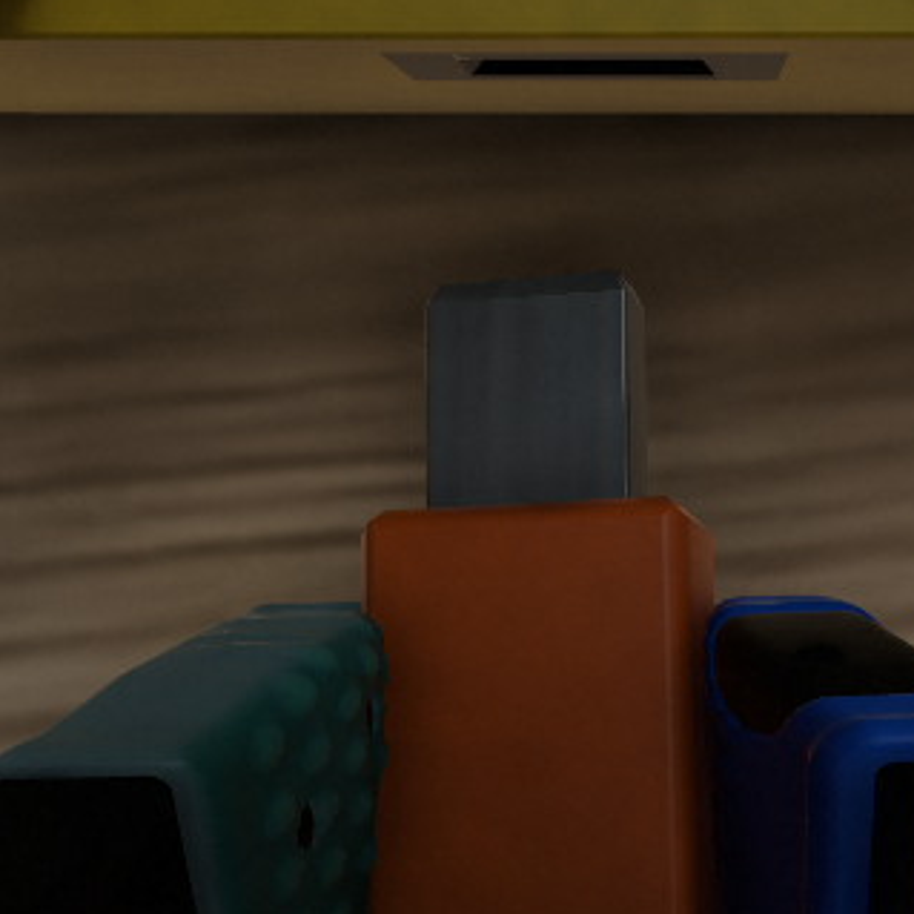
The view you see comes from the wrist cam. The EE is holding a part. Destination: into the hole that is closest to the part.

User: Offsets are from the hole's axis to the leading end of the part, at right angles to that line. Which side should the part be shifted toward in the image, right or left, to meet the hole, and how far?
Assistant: Right, 3.4 mm

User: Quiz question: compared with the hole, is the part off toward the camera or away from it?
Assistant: Toward it

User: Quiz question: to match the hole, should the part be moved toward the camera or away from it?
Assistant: Away from it

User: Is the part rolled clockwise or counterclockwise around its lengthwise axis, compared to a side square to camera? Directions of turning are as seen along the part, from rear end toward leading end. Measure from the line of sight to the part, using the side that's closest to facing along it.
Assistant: Counterclockwise

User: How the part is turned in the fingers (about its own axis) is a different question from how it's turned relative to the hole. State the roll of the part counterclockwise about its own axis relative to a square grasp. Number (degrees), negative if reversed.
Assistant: 11

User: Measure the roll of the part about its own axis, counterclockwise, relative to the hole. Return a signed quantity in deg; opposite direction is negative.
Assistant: 11

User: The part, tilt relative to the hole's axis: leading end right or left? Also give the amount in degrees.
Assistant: 1 degree left

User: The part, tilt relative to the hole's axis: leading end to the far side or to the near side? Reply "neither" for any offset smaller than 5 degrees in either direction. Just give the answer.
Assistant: Far side

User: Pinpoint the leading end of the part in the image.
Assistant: (535, 284)

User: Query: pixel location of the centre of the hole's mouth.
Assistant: (589, 67)

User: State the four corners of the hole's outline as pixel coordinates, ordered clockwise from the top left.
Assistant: (465, 60), (708, 59), (706, 74), (478, 74)

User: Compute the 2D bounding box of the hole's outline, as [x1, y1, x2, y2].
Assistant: [465, 59, 708, 74]

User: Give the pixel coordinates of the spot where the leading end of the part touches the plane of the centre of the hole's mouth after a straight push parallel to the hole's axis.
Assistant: (533, 58)

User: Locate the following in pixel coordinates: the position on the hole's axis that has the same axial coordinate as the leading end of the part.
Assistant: (590, 284)
